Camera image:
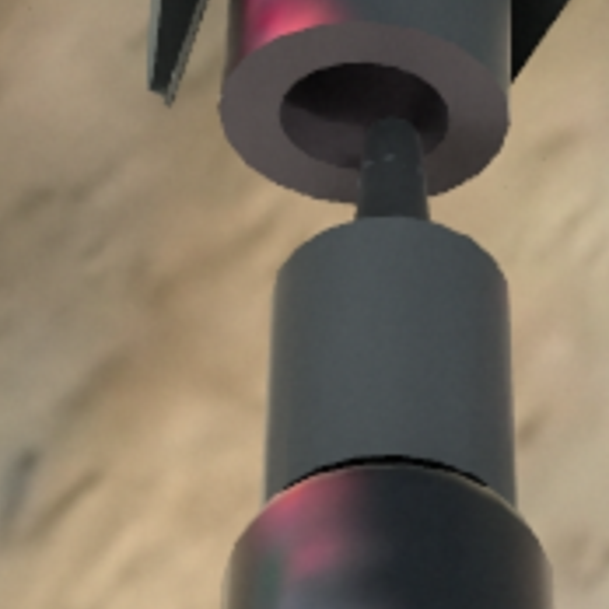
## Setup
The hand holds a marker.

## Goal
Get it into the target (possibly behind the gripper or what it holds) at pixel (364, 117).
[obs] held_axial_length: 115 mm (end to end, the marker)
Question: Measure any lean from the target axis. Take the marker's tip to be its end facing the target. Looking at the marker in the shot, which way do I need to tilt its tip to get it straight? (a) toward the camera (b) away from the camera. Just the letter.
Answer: a
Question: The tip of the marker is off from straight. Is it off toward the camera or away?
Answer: away
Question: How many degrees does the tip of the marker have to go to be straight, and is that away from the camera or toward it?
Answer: 10°, toward the camera
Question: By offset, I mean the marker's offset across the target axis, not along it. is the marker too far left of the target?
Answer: no
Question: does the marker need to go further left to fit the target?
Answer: yes
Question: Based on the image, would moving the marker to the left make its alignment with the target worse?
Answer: No
